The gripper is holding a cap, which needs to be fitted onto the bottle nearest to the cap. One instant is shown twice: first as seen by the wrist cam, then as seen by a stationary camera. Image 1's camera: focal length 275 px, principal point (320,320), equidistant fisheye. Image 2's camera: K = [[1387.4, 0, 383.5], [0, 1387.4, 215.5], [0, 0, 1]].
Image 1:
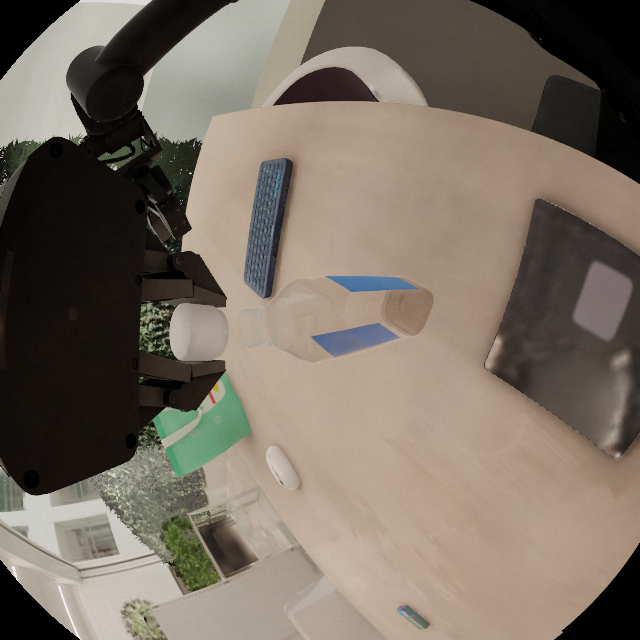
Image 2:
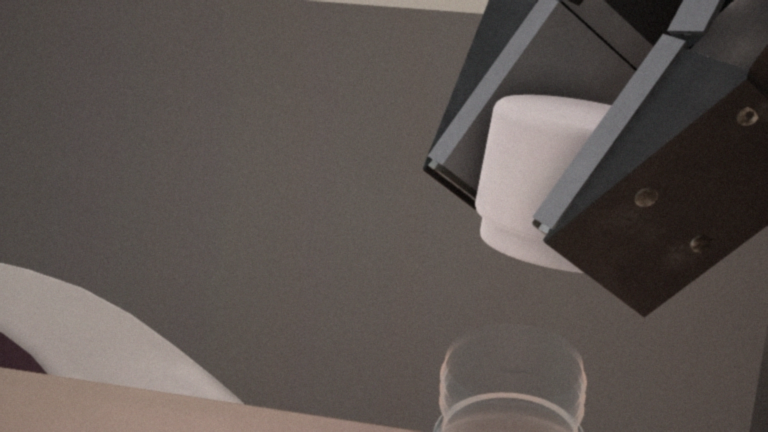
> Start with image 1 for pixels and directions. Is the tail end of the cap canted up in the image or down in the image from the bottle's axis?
Up

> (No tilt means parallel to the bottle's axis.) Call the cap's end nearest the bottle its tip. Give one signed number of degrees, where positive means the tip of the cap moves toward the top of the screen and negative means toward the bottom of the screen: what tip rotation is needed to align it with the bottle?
9

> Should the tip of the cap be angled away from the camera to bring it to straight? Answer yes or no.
no

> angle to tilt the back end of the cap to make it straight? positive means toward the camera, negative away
-14°

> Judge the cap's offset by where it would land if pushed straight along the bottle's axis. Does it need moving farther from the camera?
Yes.

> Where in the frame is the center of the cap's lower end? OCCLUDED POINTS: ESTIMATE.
(215,333)

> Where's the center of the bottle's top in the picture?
(246,328)

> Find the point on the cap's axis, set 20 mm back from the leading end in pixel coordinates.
(186,331)

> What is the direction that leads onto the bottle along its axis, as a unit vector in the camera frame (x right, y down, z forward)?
[0.76, -0.12, 0.64]

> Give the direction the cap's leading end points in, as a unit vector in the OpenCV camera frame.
[0.60, 0.07, 0.80]

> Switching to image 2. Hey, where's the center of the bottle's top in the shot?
(513,371)

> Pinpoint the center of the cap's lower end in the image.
(560,247)

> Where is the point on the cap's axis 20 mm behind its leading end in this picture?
(581,138)

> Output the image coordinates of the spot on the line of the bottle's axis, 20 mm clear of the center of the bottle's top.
(519,279)

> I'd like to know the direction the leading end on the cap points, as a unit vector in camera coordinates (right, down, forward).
[-0.15, 0.96, 0.25]

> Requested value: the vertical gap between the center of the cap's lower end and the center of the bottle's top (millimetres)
24.5 mm

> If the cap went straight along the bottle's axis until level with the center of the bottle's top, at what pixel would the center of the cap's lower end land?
(551,361)

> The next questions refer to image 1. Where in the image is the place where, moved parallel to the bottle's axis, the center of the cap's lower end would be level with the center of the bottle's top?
(251,328)

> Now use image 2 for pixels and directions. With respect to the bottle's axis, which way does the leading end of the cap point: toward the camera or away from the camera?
Toward

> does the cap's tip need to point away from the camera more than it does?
yes
